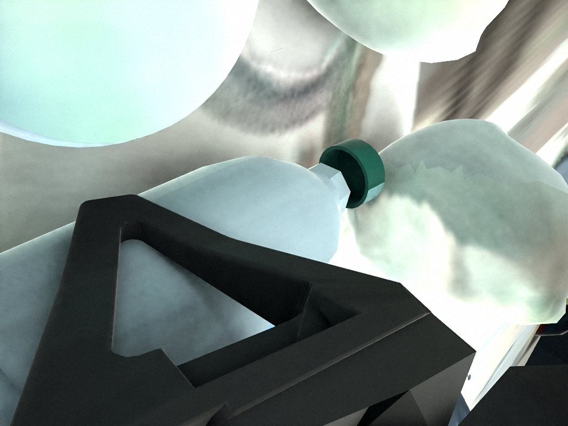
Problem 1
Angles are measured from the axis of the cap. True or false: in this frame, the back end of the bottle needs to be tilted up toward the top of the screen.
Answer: True
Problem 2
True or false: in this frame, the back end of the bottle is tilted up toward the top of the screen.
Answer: False
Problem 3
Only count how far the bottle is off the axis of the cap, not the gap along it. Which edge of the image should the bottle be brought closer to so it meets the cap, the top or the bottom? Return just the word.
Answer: top
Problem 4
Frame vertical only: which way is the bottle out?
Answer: Toward the bottom
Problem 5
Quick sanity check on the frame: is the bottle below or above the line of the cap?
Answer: Below
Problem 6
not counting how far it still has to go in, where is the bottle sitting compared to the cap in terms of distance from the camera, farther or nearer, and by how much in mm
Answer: farther, 2.9 mm
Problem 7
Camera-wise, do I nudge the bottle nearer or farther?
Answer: nearer
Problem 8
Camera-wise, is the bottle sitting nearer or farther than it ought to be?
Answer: farther
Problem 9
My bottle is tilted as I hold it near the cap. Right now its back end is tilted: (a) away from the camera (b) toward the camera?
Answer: b
